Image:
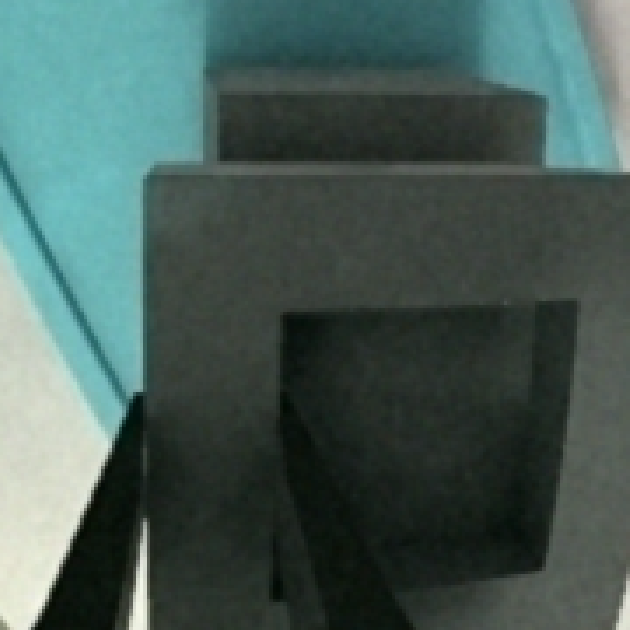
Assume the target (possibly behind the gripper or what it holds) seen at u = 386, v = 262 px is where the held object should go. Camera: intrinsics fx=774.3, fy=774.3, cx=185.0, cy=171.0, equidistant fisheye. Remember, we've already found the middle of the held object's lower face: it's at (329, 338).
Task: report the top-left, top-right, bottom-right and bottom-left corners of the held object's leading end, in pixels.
(153, 162), (497, 162), (476, 483), (155, 501)
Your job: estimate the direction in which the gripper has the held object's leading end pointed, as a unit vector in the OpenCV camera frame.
[-0.02, -0.03, 1.00]
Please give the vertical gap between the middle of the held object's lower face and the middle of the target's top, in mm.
10.9
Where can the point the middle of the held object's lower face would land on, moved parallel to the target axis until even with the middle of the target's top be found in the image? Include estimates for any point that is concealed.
(321, 321)
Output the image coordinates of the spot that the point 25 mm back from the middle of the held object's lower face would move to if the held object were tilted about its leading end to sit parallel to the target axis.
(351, 383)
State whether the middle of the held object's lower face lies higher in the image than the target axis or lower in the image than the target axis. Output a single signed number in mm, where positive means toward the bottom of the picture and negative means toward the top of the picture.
16.6
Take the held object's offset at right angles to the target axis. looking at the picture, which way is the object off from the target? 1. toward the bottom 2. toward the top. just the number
1
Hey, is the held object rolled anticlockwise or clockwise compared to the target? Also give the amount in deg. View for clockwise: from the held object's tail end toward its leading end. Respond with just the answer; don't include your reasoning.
1 deg clockwise
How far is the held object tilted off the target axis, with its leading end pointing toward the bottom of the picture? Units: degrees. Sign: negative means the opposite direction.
10
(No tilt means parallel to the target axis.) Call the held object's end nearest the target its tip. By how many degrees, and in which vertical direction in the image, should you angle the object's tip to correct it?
10° up
